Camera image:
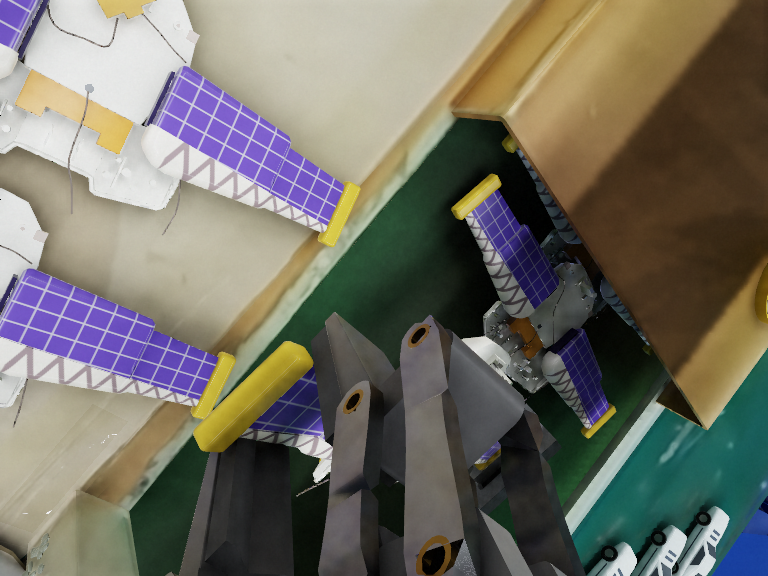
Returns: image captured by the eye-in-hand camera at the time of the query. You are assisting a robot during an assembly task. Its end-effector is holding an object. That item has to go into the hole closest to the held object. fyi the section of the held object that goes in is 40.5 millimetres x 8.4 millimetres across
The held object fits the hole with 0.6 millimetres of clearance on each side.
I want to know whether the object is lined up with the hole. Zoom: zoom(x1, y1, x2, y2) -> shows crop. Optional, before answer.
zoom(440, 400, 560, 520)
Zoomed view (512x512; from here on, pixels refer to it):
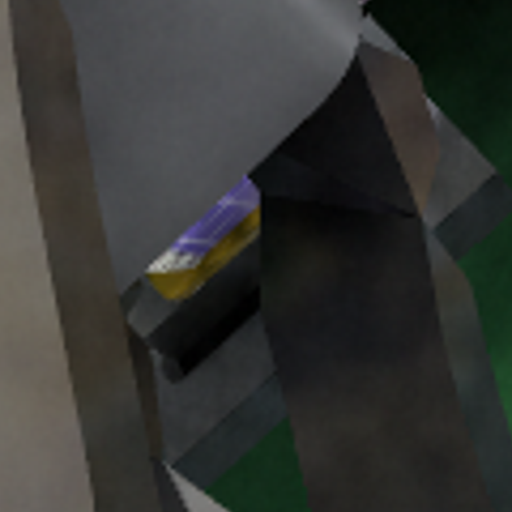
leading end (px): [252, 209]
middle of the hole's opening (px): [242, 287]
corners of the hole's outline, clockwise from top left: [138, 344], [310, 187], [347, 229], [172, 388]
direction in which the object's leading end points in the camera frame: [0.42, 0.30, 0.85]
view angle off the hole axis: 15°
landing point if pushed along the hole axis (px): [271, 225]
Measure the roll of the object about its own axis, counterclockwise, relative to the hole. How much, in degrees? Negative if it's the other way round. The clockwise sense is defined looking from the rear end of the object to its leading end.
-2
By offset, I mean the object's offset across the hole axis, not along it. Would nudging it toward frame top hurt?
Yes
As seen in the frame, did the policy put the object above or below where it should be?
Above
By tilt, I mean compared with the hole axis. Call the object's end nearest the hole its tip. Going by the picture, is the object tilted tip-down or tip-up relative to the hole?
tip-up
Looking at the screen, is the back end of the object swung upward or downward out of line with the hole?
downward
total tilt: 7°
